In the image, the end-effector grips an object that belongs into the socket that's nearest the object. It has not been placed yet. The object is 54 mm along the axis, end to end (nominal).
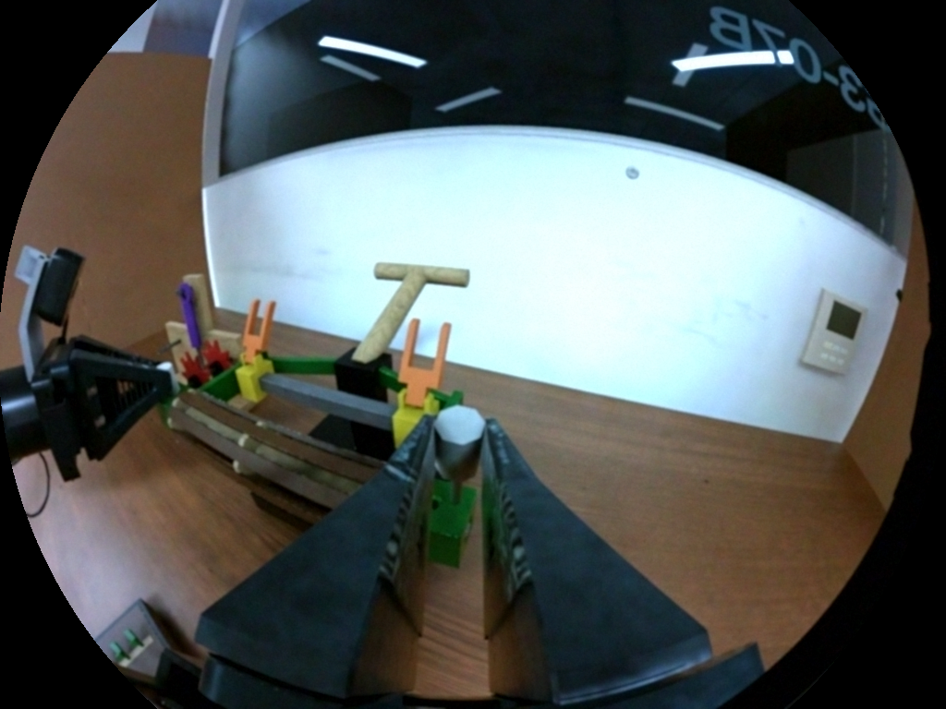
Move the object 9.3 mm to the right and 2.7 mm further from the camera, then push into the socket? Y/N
No. That move goes the wrong way. Tilt the object's tail end 12 degrees further from the camera, pivoting on its bottom. Move the object 9.3 mm to the left and 2.7 mm further from the camera. Then push it straight in.
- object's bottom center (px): (455,504)
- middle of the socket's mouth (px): (433,502)
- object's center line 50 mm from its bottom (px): (459,432)
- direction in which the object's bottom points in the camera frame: [-0.06, 0.79, 0.62]
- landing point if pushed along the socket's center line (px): (455,508)
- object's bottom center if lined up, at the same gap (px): (433,499)
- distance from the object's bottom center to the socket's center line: 9.7 mm
